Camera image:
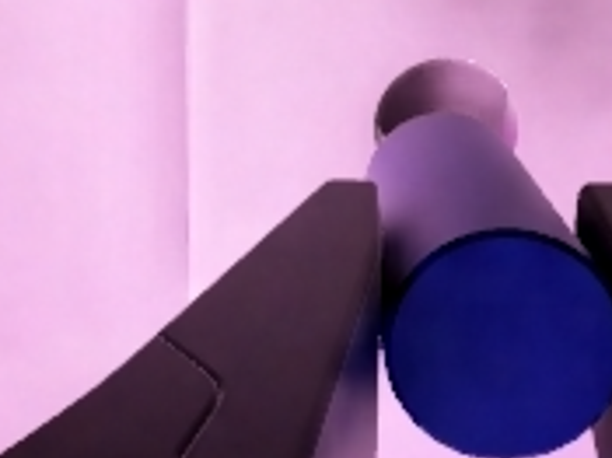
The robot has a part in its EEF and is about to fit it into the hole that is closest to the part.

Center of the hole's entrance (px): [446, 128]
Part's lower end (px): [442, 189]
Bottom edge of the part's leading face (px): [441, 266]
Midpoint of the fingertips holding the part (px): [461, 244]
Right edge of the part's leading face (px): [522, 190]
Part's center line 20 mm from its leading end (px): [459, 239]
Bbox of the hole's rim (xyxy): [375, 57, 518, 196]
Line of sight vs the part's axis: 13°
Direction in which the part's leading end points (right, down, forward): [0.04, -0.14, 0.99]
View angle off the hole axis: 14°
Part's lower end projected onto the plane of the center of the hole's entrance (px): [432, 137]

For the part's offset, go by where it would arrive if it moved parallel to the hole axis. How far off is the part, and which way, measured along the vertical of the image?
1.1 mm toward the bottom

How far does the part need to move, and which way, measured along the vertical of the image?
1.1 mm toward the top

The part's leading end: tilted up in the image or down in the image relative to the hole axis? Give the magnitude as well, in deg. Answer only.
3° down

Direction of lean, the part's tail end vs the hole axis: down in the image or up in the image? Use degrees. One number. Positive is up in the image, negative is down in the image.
3
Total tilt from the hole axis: 3°
